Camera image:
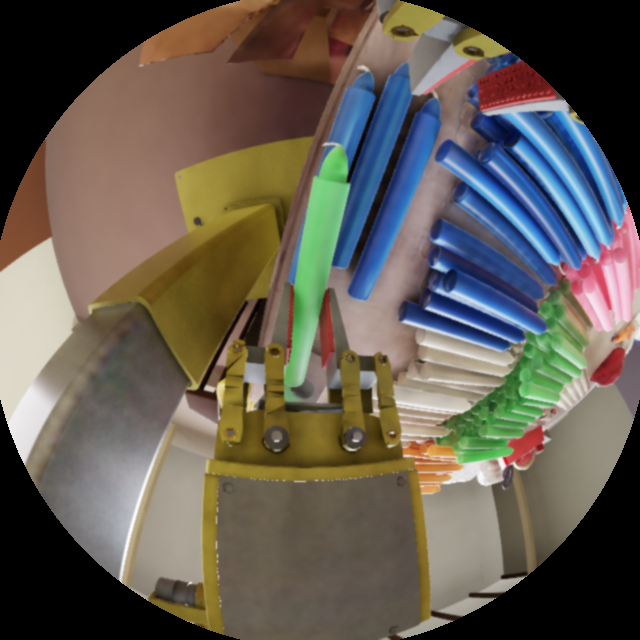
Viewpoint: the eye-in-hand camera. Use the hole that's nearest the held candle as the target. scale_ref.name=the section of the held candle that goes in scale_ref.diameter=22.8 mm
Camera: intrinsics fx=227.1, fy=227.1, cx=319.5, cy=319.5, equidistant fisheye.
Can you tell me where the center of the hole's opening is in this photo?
[302, 387]
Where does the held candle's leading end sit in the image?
[292, 378]
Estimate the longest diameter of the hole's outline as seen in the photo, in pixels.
25 px
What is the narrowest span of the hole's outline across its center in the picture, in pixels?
20 px
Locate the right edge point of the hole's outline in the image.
[314, 392]
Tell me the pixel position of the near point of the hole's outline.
[298, 397]
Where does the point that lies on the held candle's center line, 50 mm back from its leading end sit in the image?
[299, 342]
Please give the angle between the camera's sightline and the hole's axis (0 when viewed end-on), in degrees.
36°
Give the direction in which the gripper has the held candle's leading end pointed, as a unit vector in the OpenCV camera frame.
[-0.19, 0.80, 0.57]
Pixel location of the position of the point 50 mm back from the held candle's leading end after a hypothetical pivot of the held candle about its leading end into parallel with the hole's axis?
[304, 344]
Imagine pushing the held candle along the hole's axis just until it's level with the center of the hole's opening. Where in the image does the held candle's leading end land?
[289, 387]
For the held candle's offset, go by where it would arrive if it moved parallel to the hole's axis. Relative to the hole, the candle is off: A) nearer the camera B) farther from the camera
A
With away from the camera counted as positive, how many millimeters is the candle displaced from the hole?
-4.9 mm
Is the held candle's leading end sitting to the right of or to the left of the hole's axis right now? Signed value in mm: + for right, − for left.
-12.9
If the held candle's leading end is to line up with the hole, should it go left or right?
Right
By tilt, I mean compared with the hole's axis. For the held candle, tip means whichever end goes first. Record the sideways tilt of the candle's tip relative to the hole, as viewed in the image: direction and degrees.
Right, 6°
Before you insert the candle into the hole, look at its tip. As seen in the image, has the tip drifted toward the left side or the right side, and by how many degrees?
The right side, 6 degrees
